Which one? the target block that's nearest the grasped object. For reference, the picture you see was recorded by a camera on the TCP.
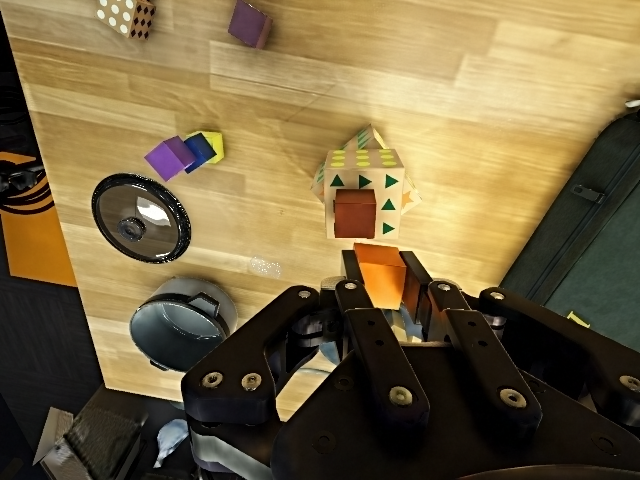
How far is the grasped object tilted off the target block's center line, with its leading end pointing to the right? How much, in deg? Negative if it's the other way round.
-6
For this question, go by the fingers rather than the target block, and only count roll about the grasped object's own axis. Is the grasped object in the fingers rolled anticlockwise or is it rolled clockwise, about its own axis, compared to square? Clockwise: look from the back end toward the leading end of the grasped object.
clockwise
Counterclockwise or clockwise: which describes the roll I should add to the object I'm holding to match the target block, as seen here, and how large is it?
Counterclockwise, 9°.
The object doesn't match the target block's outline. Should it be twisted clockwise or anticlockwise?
anticlockwise
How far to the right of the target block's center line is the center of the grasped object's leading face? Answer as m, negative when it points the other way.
+0.0084
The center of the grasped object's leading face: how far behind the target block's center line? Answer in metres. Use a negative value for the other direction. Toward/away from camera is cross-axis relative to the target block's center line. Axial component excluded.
+0.0163
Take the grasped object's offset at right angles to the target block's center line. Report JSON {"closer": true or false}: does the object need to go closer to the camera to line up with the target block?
{"closer": true}
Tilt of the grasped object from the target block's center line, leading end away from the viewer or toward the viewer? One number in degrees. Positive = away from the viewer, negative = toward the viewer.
+7
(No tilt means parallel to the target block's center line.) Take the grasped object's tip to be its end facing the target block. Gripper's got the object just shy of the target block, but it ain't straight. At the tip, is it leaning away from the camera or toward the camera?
Away
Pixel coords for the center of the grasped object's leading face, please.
(371, 264)
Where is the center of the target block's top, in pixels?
(355, 221)
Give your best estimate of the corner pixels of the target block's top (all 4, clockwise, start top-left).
(334, 202), (376, 203), (374, 239), (334, 238)
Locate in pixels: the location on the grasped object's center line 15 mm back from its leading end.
(376, 276)
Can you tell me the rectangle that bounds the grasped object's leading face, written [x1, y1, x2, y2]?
[346, 242, 397, 285]
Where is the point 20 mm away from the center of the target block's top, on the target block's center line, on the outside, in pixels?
(355, 236)
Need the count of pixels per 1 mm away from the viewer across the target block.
1.4
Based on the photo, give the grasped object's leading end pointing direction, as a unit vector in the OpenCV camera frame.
[-0.01, -0.38, 0.93]
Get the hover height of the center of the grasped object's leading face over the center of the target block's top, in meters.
0.0249
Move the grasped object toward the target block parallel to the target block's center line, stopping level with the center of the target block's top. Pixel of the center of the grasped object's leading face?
(369, 243)
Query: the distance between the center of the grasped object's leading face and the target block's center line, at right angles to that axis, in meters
0.0184
